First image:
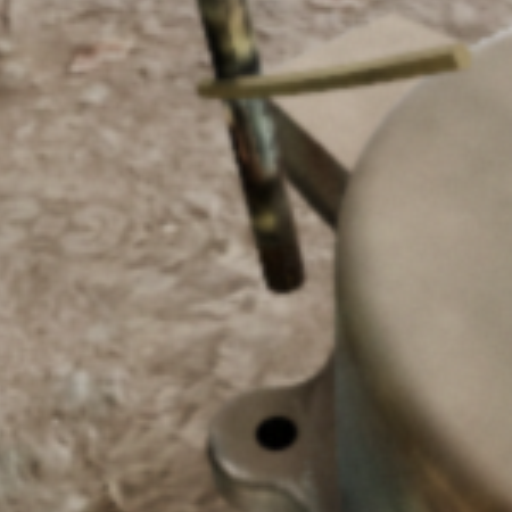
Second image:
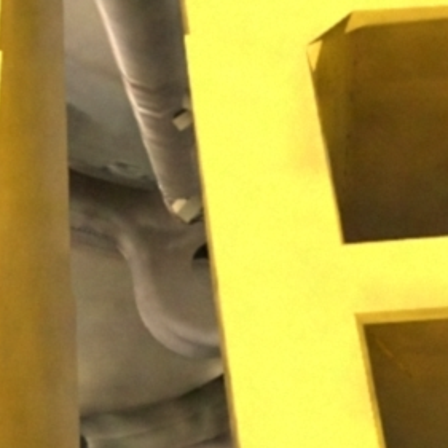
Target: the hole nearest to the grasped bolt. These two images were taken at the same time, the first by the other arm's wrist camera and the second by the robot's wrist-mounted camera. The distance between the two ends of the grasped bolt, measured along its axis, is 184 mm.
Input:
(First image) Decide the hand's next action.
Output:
Swing the grasped bolt's rear end 5 degrees right and 11 degrees toward the camera, pivoting on its bottom. Move the grasped bolt 3 mm left and 6 mm toward the camera. Then push it straight in.
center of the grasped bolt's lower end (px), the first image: (286, 283)
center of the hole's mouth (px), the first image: (276, 433)
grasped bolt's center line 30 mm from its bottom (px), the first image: (239, 74)
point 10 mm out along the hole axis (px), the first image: (270, 391)
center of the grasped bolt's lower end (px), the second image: (190, 201)
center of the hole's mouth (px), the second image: (215, 265)
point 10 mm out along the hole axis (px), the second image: (228, 248)
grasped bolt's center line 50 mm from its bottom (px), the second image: (176, 148)
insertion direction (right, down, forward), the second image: [-0.14, 0.32, 0.94]
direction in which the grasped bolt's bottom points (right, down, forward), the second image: [0.03, 0.20, 0.98]
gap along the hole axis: 24 mm
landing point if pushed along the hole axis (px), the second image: (160, 246)
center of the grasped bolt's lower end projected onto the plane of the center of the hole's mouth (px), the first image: (297, 395)
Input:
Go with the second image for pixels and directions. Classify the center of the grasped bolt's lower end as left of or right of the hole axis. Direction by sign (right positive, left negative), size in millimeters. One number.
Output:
-7
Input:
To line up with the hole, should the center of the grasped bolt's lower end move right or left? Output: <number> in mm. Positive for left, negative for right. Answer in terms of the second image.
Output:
-7
